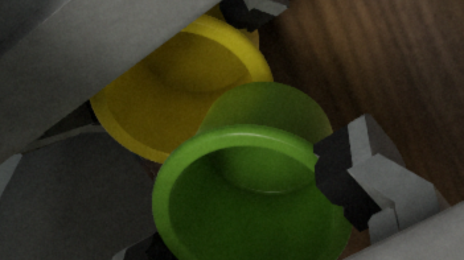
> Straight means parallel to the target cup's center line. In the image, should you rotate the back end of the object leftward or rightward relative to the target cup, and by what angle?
Rightward, 5°

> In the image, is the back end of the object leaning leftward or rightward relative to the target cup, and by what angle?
Leftward, 5°

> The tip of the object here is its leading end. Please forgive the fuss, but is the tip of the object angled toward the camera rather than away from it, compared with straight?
No

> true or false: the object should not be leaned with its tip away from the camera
true

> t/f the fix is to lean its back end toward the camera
false

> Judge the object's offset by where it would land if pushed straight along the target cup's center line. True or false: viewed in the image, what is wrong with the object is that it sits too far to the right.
True

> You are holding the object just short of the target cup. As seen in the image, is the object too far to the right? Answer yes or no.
Yes

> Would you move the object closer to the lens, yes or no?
Yes

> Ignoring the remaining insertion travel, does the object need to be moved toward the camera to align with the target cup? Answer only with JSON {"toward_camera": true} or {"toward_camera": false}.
{"toward_camera": true}

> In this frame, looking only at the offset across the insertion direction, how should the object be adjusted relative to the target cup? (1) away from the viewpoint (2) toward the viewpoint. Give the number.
2
